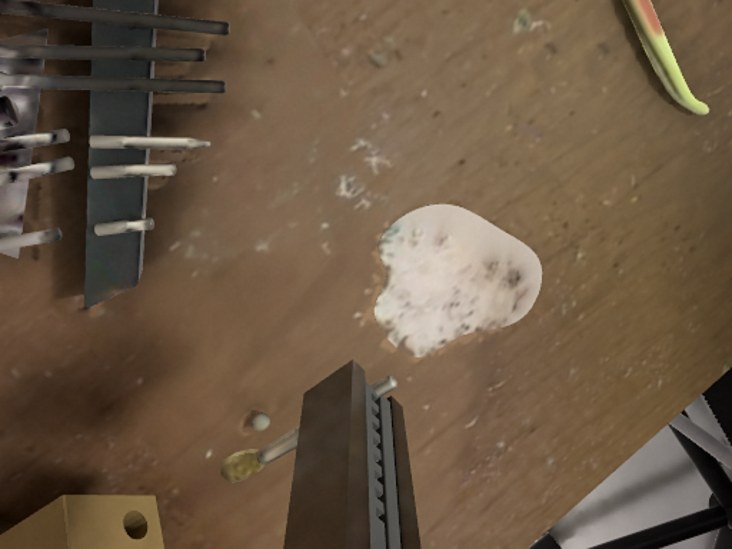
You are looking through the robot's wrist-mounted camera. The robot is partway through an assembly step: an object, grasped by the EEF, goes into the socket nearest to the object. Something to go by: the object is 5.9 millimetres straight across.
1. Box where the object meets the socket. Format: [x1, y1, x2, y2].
[60, 279, 330, 549]
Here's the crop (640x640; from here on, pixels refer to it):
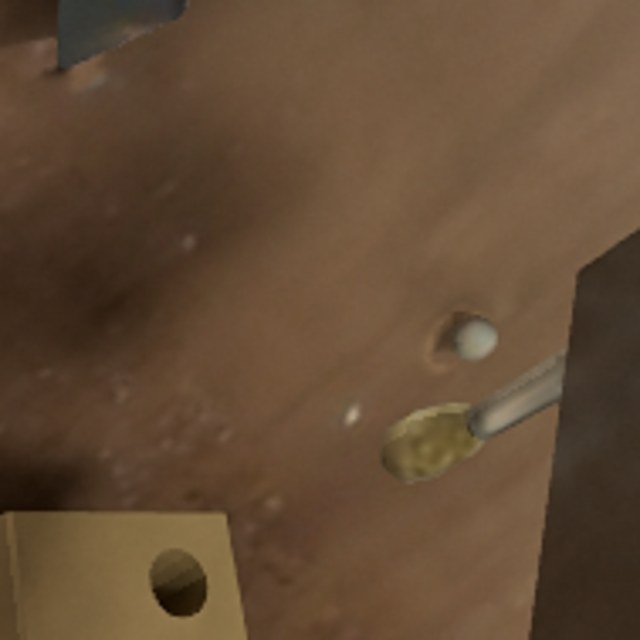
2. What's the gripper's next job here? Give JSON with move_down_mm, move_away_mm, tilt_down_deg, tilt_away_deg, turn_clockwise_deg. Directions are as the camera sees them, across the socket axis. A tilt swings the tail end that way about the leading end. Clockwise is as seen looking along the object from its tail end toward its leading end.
{"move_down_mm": -0.2, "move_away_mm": -1.6, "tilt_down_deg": 0, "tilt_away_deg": 0, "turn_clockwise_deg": 0}
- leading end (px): (390, 463)
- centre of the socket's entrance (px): (179, 582)
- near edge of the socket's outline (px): (153, 597)
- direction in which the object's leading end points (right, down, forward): [-0.76, 0.51, 0.41]
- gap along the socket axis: 28 mm
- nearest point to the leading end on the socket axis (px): (379, 467)
